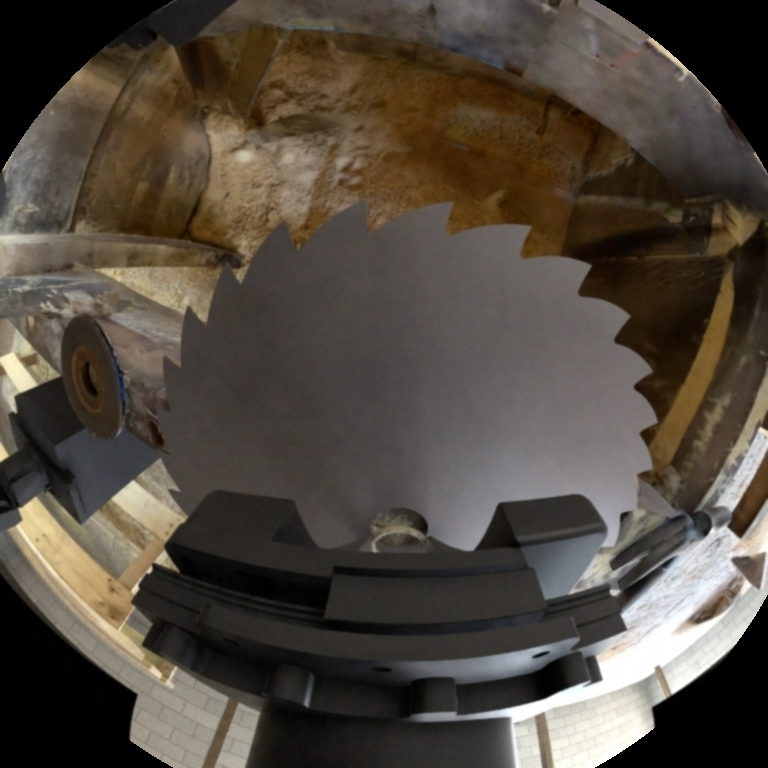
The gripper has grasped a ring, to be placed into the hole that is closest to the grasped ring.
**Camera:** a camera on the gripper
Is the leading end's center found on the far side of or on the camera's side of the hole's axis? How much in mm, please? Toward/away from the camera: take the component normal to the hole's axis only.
far side, 9 mm
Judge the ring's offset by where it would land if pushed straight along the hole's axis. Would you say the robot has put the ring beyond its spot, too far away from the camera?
Yes
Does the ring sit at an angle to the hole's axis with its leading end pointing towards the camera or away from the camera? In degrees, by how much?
towards, 3°
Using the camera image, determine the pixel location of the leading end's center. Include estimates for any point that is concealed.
(398, 544)
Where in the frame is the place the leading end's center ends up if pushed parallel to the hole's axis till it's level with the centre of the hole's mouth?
(399, 540)
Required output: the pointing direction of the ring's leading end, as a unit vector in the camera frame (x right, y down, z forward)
[0.06, -0.35, 0.94]
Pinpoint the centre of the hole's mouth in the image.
(399, 529)
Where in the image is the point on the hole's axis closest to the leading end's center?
(398, 532)
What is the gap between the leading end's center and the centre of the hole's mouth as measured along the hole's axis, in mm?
3 mm
